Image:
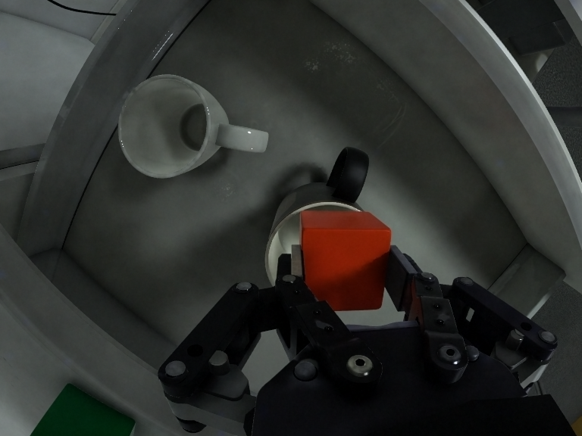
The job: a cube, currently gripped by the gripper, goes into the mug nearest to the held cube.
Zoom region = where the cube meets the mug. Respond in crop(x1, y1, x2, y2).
crop(240, 70, 530, 360)
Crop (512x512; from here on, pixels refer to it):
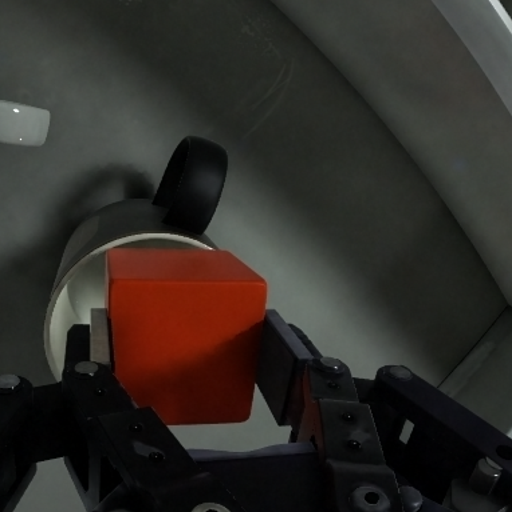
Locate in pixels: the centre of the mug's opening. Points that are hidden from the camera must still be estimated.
(152, 338)
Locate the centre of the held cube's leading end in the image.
(165, 309)
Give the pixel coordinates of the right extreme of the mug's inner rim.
(250, 309)
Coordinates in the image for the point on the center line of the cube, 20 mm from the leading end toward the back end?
(172, 326)
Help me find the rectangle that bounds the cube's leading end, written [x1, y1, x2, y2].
[102, 247, 228, 365]
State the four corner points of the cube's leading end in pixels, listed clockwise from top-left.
(105, 247), (228, 249), (218, 365), (102, 365)
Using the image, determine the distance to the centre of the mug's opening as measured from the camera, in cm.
21.3 cm
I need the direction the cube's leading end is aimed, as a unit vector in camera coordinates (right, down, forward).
[0.00, -0.22, 0.98]
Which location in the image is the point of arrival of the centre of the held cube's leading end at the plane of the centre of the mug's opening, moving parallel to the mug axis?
(164, 306)
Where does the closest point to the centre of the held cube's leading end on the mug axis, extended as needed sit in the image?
(152, 342)
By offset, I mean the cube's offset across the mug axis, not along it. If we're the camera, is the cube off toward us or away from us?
toward us
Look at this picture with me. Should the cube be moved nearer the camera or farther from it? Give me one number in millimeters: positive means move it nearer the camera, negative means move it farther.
-12.6 mm
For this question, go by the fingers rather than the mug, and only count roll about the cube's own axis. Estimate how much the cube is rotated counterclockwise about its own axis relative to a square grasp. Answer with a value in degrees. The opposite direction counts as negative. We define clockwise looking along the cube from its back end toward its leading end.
0
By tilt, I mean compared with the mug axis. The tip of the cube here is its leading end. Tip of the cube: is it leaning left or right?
Left.
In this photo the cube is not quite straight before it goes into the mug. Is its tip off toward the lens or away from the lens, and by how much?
Away from the lens, 4°
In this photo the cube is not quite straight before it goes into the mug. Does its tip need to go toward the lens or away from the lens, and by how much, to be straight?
Toward the lens, 4°
